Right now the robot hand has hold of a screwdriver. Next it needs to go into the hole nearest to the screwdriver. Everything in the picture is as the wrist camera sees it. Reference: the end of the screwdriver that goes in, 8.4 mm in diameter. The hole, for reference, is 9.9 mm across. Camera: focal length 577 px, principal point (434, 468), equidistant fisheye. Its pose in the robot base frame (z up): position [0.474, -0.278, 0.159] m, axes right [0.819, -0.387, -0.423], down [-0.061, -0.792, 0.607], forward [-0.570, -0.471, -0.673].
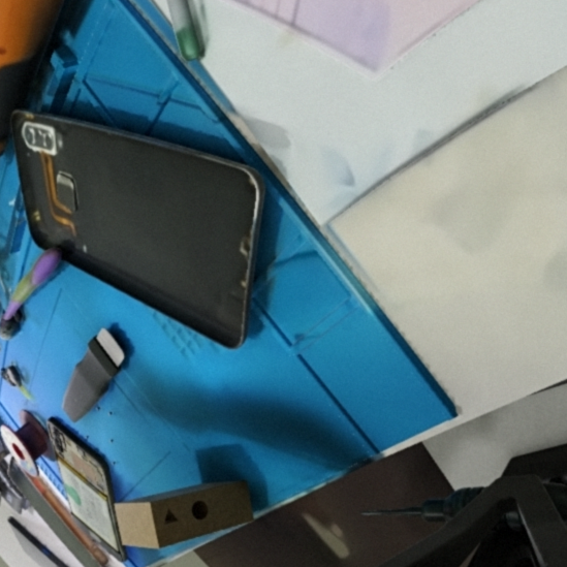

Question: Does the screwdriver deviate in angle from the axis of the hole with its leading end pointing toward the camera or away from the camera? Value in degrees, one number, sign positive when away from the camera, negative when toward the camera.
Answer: -11
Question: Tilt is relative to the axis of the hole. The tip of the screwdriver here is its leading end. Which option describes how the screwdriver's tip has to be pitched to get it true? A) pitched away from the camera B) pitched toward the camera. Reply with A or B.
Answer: A
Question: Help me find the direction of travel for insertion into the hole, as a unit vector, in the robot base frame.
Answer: [-1.00, 0.00, 0.00]
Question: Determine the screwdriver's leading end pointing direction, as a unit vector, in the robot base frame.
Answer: [-0.98, 0.12, 0.15]
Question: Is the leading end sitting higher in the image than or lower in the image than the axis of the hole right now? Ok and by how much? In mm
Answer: Lower, 2 mm
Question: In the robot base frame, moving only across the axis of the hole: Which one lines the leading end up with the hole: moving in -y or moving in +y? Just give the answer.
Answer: +y
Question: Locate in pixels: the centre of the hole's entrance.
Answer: (199, 510)
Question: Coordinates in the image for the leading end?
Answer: (359, 513)
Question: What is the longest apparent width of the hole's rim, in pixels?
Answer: 19 px
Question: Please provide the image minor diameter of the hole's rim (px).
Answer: 16 px
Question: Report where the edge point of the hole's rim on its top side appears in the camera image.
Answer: (199, 500)
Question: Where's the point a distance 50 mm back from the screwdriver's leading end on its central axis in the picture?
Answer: (486, 509)
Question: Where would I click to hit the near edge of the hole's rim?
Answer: (191, 510)
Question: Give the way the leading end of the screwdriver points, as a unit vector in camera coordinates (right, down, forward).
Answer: [-0.91, 0.06, 0.41]
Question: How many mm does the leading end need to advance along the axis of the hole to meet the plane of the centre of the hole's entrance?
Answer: 113 mm
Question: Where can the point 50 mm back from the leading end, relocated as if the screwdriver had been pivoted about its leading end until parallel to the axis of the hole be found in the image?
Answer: (474, 510)
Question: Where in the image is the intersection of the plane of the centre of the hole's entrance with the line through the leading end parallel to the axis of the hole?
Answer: (199, 514)
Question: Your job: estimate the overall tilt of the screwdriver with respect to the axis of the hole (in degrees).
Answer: 11°
